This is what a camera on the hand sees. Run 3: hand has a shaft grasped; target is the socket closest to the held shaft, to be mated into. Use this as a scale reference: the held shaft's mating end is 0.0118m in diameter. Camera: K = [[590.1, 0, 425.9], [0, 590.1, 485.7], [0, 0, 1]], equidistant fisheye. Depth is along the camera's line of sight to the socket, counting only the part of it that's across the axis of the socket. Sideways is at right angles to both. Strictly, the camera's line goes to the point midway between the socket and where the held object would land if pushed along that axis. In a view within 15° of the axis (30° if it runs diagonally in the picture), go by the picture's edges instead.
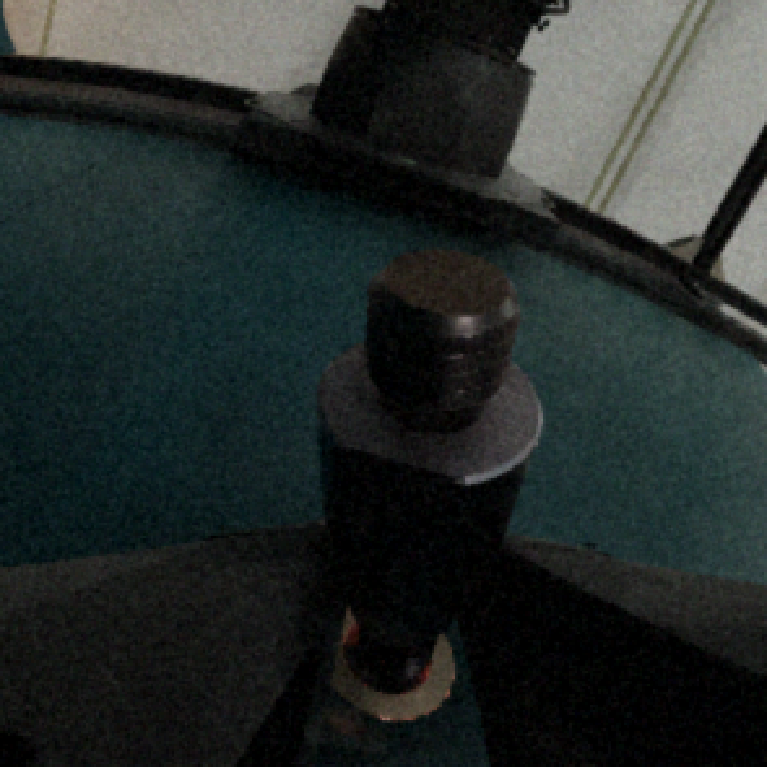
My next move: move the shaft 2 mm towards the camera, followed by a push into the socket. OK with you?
No. That move goes the wrong way. Tilt the shaft's rear end 10° right and 15° away from the camera, pivoting on its bottom. Shift the shaft 2 mm away from the camera. Then slide it straight in.
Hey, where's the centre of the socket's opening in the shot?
[387, 653]
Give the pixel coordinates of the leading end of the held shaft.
[396, 651]
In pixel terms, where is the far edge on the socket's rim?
[406, 624]
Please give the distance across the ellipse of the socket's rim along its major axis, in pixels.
90
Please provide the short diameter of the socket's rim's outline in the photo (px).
72
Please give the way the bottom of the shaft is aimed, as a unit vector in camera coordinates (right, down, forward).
[-0.10, 0.63, 0.77]
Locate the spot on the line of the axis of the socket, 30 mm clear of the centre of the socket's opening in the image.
[458, 542]
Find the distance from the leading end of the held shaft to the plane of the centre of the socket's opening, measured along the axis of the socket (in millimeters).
5
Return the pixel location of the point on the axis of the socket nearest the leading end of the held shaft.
[396, 640]
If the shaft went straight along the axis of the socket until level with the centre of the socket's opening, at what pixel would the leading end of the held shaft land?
[388, 664]
